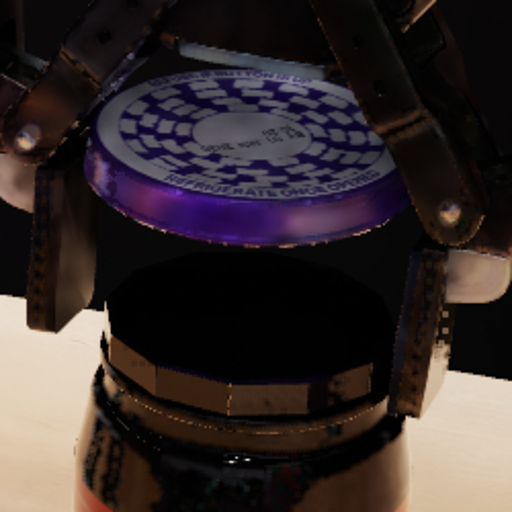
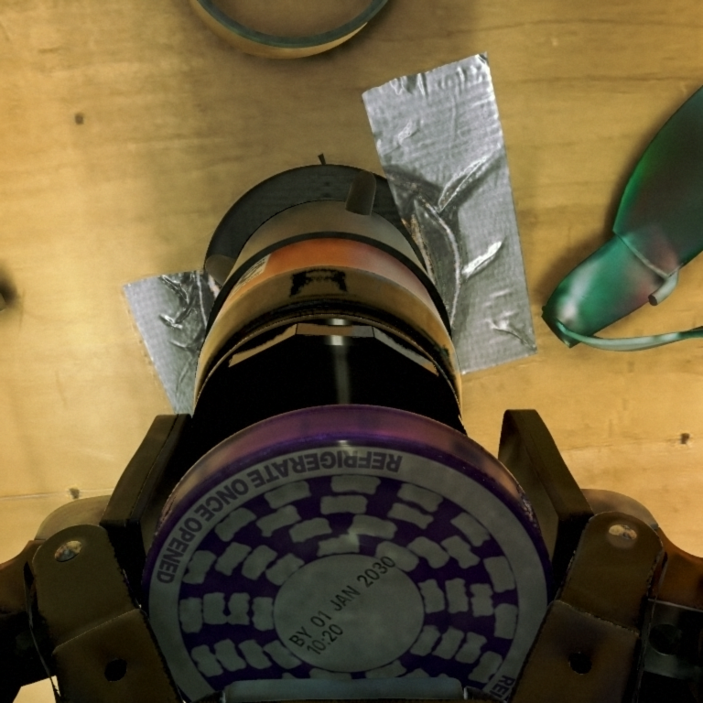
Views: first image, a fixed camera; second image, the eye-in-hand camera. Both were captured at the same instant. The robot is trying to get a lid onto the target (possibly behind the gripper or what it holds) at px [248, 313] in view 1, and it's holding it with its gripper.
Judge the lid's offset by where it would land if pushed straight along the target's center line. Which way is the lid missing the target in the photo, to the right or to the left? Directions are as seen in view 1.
It's missing it to the left.
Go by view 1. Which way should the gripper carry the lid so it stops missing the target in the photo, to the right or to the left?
It should carry it to the right.
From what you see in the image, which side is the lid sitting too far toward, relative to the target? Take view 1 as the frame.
The left
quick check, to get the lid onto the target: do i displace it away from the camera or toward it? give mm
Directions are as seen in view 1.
toward the camera, 5.7 mm
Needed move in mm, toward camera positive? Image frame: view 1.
5.7 mm
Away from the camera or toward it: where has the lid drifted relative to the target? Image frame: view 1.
Away from it
